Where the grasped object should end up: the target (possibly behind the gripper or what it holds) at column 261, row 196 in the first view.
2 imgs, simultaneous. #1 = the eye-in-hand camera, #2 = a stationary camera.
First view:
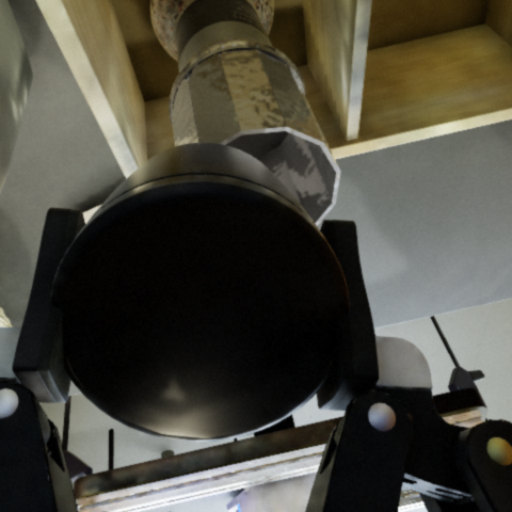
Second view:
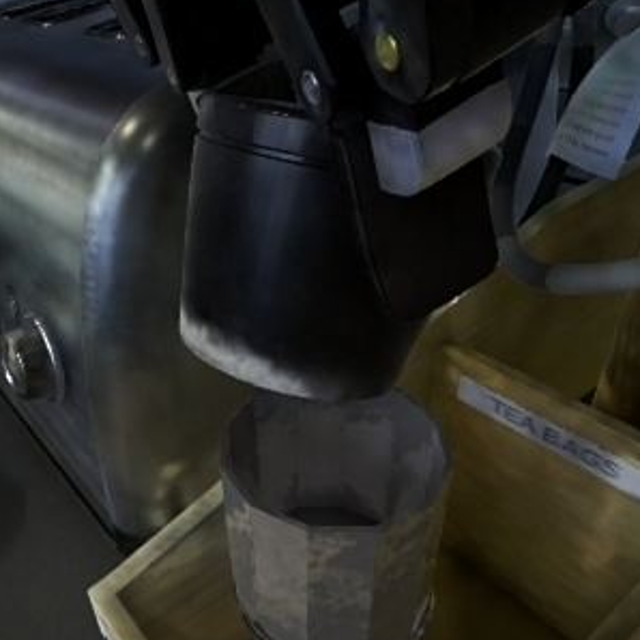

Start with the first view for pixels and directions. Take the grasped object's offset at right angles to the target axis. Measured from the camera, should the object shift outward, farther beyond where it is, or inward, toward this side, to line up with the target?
Outward

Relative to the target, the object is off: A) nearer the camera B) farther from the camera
A

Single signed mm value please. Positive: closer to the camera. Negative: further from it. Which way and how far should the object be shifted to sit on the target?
-4

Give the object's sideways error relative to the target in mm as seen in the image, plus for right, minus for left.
-19 mm

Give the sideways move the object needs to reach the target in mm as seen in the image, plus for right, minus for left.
+19 mm

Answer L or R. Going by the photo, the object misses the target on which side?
L

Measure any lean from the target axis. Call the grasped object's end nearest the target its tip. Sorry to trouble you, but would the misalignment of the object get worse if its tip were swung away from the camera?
Yes

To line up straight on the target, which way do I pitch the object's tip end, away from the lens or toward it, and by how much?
Toward the lens, 23°

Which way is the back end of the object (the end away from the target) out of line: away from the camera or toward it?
Toward it
